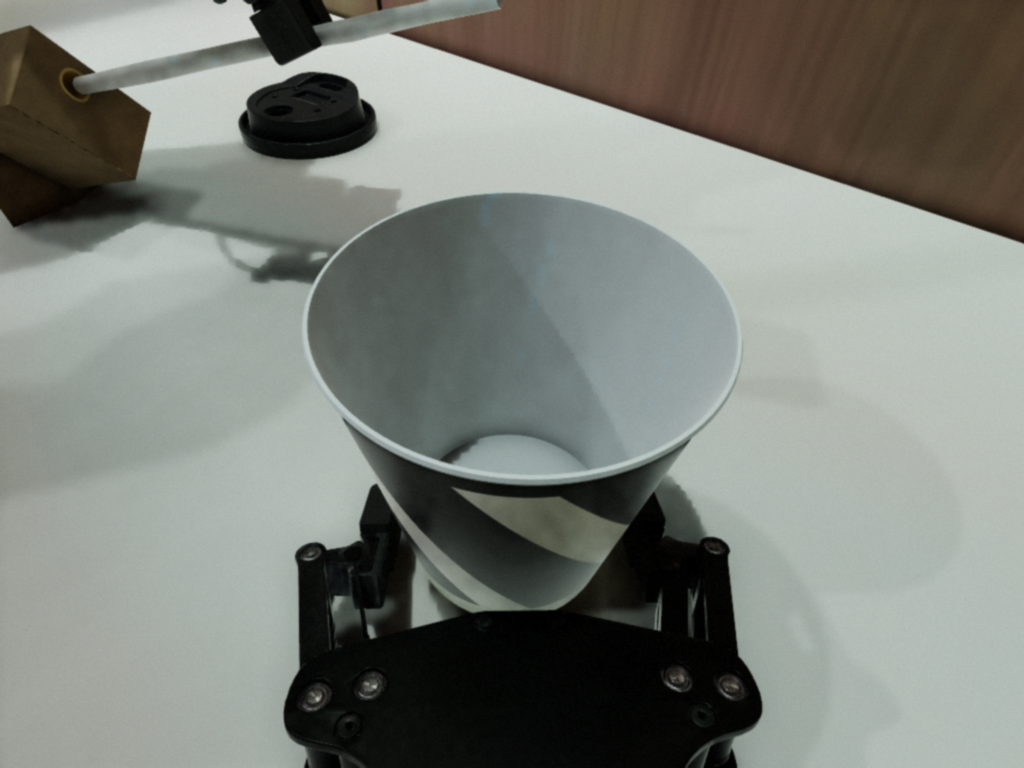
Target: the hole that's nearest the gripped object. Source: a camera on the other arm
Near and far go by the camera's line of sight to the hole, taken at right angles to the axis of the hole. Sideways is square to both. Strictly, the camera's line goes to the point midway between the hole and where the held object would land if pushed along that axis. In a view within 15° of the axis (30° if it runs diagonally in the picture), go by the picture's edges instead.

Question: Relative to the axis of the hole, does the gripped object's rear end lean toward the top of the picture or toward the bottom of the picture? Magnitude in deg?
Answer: 0°
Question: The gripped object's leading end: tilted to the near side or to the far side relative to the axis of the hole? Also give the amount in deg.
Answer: 0°
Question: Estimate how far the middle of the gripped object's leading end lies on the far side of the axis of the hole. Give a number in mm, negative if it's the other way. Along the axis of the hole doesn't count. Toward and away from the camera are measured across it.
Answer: 2
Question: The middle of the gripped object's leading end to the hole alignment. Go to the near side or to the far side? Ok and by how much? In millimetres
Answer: 2 mm to the near side
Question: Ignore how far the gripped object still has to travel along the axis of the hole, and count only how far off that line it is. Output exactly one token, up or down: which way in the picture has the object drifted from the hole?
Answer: down
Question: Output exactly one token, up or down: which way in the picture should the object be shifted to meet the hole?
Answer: up
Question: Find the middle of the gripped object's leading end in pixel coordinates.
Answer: (81, 85)
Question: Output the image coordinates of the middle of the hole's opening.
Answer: (75, 85)
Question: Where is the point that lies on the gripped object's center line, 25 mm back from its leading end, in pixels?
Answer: (120, 77)
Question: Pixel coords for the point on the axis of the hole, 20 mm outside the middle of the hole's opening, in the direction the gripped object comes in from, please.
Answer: (106, 78)
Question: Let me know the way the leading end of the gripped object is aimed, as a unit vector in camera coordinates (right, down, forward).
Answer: [-0.95, -0.02, 0.31]
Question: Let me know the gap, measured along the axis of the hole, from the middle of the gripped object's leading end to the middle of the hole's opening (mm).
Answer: 0
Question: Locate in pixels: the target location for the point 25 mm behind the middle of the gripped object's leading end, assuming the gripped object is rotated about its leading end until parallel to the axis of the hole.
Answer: (119, 77)
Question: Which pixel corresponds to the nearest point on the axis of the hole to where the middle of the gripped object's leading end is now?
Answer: (76, 85)
